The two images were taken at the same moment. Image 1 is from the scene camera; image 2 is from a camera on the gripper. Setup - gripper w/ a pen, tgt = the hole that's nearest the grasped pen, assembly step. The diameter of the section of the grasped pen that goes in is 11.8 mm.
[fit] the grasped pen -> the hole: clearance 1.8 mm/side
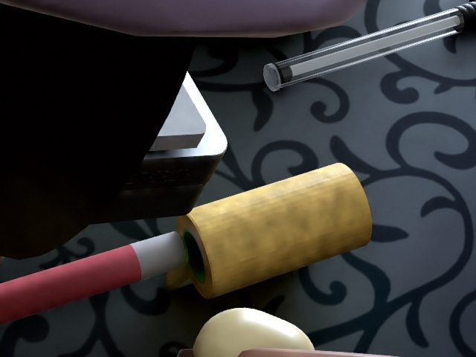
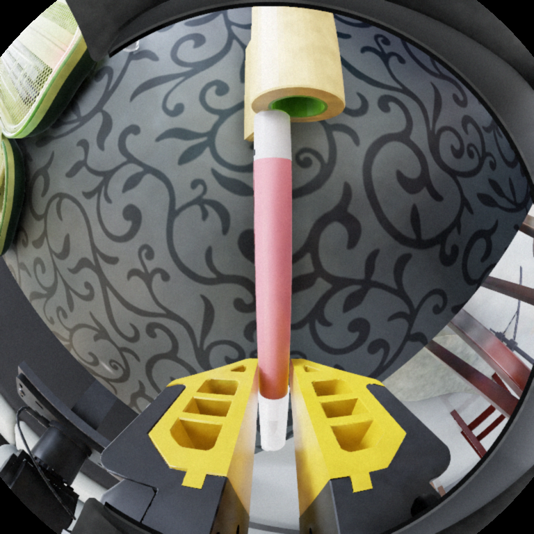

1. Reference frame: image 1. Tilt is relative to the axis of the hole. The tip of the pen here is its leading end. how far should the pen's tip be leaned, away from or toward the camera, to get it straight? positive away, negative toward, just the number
-2°
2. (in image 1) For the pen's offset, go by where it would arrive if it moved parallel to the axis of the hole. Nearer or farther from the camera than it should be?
farther
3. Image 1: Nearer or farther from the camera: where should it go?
nearer
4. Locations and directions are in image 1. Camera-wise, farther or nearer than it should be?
Farther
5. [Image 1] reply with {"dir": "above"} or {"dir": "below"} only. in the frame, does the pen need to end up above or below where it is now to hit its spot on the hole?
{"dir": "below"}
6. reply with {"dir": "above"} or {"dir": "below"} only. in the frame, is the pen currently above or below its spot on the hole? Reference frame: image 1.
{"dir": "above"}
